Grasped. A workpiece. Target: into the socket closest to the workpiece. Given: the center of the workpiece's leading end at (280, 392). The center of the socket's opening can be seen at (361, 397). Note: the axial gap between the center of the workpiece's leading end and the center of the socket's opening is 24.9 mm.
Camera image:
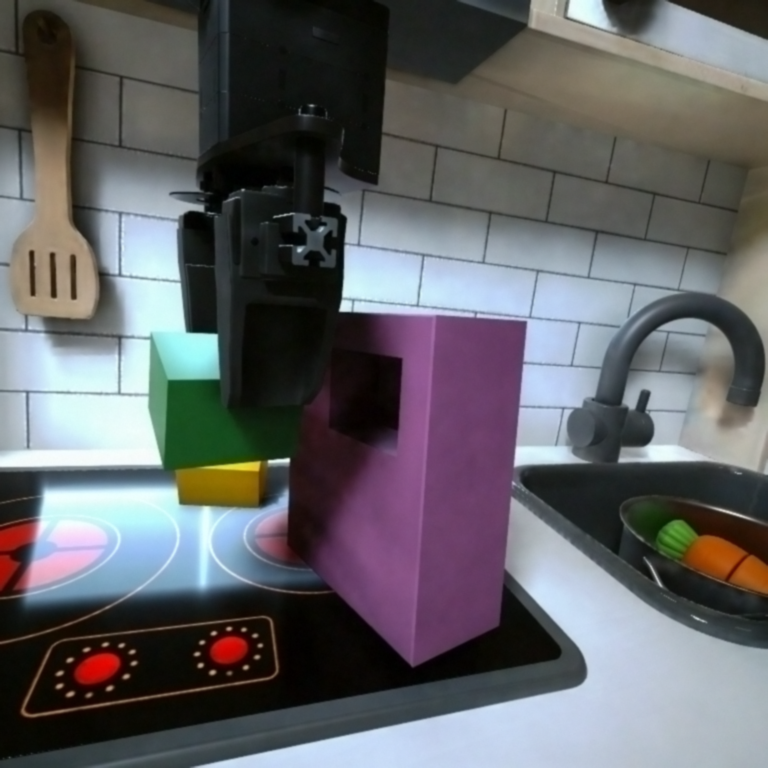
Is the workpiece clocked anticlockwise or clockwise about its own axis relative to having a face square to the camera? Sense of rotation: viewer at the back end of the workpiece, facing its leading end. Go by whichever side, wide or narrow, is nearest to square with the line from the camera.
Clockwise

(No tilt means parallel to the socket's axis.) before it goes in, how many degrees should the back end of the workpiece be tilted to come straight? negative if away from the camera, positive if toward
+4°

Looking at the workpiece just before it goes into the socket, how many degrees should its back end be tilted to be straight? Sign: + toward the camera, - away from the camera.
+4°

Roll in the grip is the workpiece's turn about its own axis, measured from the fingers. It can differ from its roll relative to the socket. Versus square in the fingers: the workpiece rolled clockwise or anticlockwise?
Clockwise

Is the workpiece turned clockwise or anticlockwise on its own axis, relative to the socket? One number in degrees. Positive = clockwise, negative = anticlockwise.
15

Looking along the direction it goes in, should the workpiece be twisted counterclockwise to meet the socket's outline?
Yes.

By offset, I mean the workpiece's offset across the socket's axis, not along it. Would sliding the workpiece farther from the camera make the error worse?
Yes

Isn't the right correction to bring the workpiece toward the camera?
Yes
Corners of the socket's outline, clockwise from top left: (331, 347), (402, 358), (396, 457), (328, 427)
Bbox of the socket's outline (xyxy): [328, 347, 402, 457]
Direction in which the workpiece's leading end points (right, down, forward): [0.85, -0.01, 0.53]
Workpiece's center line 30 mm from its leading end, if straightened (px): (182, 397)
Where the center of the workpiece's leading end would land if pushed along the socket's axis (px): (346, 389)
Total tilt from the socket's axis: 4 deg
